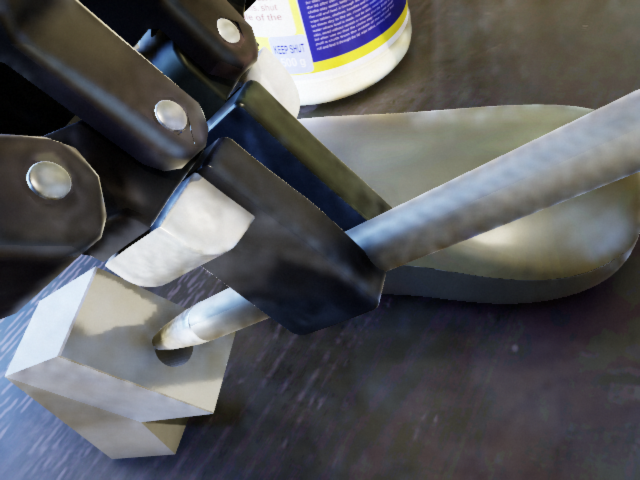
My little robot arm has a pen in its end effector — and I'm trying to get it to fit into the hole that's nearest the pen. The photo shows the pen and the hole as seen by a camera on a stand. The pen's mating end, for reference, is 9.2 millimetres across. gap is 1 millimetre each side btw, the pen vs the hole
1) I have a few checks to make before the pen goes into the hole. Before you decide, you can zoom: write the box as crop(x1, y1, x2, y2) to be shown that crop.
crop(90, 260, 250, 420)
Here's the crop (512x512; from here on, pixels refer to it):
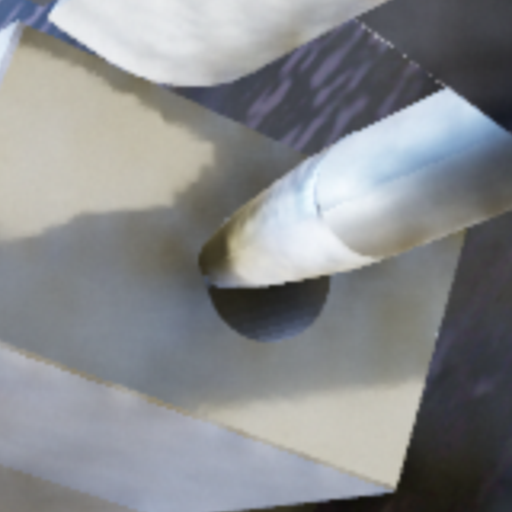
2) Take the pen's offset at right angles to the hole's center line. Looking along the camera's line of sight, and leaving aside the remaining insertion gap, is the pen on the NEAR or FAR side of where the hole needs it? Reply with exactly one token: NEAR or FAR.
NEAR
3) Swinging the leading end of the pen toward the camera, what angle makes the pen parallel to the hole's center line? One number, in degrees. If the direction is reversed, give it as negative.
-3
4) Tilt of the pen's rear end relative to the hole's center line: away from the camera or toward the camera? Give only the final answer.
Away
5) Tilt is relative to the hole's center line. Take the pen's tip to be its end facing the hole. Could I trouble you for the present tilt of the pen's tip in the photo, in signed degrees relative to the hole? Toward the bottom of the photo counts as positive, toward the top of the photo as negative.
+3°
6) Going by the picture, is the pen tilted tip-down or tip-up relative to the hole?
tip-down
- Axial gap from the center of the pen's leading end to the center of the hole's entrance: 0.5 mm
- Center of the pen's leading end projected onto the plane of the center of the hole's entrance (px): (218, 262)
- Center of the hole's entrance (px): (269, 272)
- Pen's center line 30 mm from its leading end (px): (437, 167)
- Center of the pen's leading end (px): (221, 261)
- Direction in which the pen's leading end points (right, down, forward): [-0.68, 0.33, 0.66]
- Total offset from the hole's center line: 4.5 mm
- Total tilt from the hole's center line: 5 degrees
